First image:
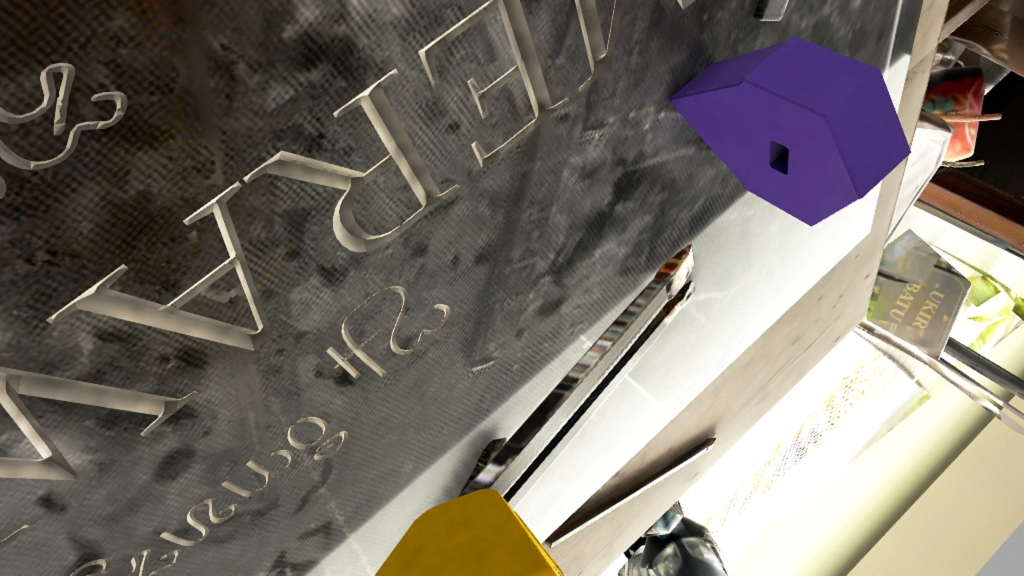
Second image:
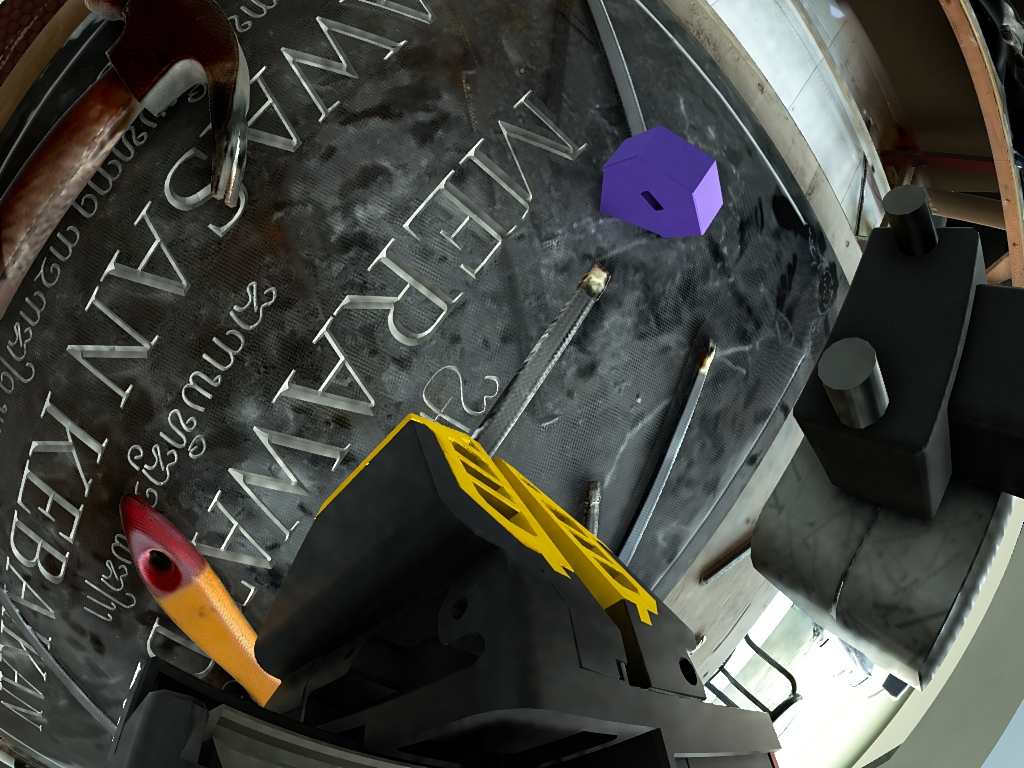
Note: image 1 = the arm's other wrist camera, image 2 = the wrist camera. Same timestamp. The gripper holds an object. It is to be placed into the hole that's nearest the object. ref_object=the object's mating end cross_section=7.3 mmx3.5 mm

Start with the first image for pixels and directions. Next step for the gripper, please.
Tilt the object's back end 6° up in the image and 6° farther from the camera, pivoting on its leading end. Twist it 3° clockwise, as seen from its back end. Move the object 3.1 mm up in the image and 3.4 mm farther from the camera. Then push it straight in.
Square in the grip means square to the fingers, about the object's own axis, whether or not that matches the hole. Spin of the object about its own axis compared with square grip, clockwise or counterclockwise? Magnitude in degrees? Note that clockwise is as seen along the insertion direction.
Counterclockwise, 3°
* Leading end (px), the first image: (692, 253)
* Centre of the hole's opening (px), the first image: (778, 157)
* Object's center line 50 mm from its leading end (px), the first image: (540, 428)
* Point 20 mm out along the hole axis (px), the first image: (717, 211)
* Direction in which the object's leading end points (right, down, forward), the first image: [0.66, -0.69, 0.29]
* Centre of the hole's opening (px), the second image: (651, 200)
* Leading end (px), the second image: (604, 268)
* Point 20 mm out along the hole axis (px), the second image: (621, 242)
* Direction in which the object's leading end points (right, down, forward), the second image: [0.56, -0.81, 0.19]
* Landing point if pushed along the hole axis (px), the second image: (657, 196)
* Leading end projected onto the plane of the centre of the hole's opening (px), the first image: (795, 161)
